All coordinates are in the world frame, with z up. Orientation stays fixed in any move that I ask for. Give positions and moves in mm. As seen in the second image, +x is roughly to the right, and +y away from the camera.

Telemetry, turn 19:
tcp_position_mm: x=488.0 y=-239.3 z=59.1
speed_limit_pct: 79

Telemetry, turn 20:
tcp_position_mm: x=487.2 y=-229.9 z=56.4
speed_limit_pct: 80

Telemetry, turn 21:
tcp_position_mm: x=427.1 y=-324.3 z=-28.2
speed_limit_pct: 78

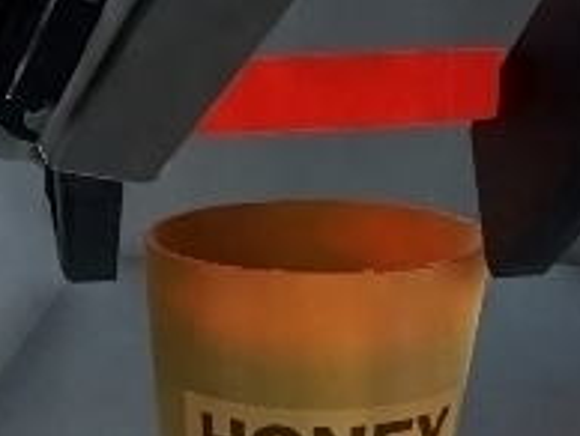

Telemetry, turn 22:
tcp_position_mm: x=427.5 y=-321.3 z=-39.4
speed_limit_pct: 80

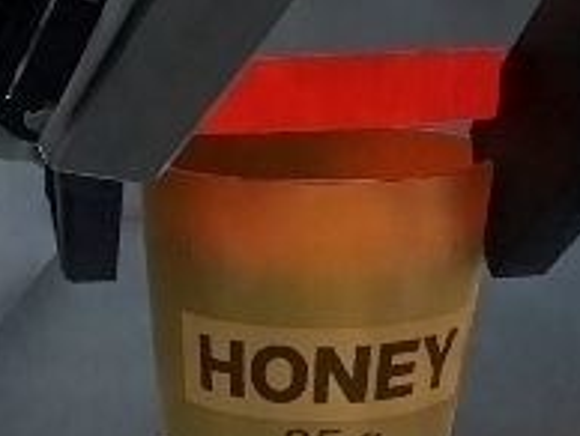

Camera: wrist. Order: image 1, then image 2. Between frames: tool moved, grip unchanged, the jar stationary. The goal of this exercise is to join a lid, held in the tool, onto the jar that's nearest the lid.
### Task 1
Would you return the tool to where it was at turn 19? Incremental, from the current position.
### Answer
x=60.5 y=82.0 z=98.5
